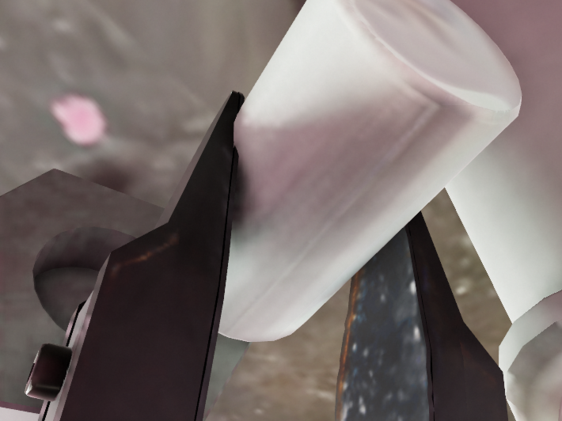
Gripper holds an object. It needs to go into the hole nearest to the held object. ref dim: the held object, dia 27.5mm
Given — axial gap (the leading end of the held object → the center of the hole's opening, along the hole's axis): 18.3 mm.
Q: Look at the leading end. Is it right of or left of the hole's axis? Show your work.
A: Leading end at [238, 270], hole at [115, 286]
Gap along the axis ≈ 18.3 mm
Pushed straight in, it lands at [188, 334]
Its miss has a component of 87.2 px right
Scale that way ≈ 5.56 px/mm
Offset = 87.2 / 5.56 = 15.7 mm
=> right
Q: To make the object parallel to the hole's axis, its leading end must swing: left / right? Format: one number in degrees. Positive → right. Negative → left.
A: -1
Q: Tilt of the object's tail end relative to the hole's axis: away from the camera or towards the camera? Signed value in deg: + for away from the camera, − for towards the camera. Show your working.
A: If it were straight, the object would be seen about 53° from end-on
It's seen about 43° from end-on
Its tail end leans 53 - 43 = 10° towards the camera, so its leading end points away from the camera
=> -10
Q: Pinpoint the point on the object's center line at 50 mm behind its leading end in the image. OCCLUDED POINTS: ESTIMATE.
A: [423, 40]
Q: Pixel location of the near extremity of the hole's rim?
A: [71, 337]
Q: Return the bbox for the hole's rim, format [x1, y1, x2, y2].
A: [32, 226, 187, 354]
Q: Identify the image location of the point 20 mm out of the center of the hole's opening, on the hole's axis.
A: [165, 210]
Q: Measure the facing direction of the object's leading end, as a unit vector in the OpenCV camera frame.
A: [-0.50, 0.61, 0.61]
